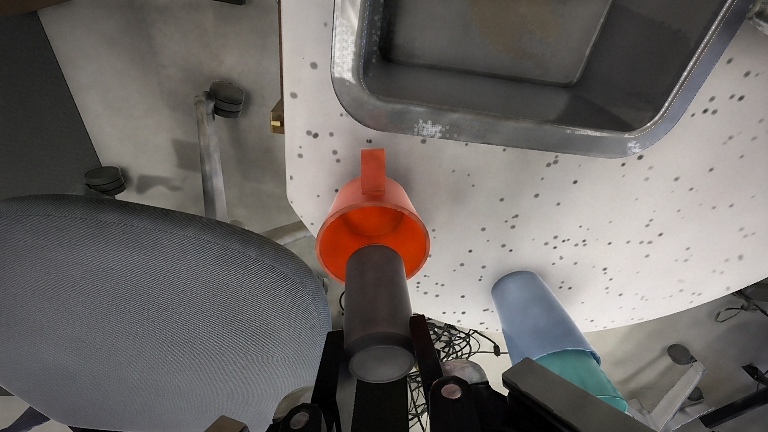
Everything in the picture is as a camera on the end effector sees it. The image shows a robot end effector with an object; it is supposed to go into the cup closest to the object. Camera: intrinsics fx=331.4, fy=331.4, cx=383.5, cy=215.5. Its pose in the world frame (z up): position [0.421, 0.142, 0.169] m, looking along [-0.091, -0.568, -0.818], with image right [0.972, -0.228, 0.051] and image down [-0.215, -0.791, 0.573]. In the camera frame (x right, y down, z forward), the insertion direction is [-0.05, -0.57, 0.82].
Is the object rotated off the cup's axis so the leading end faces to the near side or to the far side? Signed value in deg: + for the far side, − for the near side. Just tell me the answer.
0.8
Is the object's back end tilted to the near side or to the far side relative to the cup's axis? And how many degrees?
0.8° to the near side
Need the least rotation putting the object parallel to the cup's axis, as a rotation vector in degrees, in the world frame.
[0, -1, 0]
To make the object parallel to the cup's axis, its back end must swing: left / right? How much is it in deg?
1.3° left
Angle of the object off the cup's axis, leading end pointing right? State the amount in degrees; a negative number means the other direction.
-1.3
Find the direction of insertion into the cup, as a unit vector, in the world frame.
[0.00, 0.00, -1.00]
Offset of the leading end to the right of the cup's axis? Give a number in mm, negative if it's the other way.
0.3
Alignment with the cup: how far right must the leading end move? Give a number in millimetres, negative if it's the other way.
-0.3
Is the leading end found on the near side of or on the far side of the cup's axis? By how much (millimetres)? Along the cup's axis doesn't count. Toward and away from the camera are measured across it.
0.1 mm to the far side
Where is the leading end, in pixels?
(374, 262)
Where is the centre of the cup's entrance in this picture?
(373, 250)
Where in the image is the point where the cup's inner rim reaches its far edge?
(374, 287)
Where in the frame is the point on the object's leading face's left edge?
(348, 263)
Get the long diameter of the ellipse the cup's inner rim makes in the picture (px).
106
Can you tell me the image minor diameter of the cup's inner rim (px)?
81
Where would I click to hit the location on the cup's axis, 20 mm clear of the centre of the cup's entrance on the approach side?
(374, 279)
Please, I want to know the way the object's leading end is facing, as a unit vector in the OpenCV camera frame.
[-0.07, -0.56, 0.83]
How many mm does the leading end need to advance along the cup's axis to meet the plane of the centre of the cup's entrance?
8.3 mm
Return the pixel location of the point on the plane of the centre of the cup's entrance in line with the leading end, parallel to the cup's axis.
(373, 250)
